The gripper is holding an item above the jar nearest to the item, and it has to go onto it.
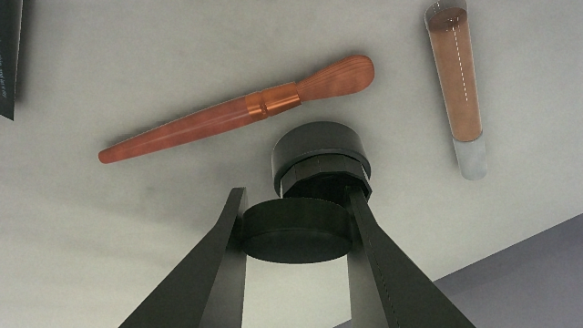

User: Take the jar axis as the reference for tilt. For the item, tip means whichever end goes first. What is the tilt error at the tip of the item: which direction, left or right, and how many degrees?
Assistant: Right, 7°
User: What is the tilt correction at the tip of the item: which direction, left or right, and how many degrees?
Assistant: Left, 7°
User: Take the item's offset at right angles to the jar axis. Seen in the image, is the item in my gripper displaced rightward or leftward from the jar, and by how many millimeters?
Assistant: Leftward, 14.8 mm
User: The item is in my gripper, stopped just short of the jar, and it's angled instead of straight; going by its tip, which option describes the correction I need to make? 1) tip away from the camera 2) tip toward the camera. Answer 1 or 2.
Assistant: 1
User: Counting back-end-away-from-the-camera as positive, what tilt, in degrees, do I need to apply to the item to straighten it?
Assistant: -8 degrees
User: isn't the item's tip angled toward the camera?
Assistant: yes
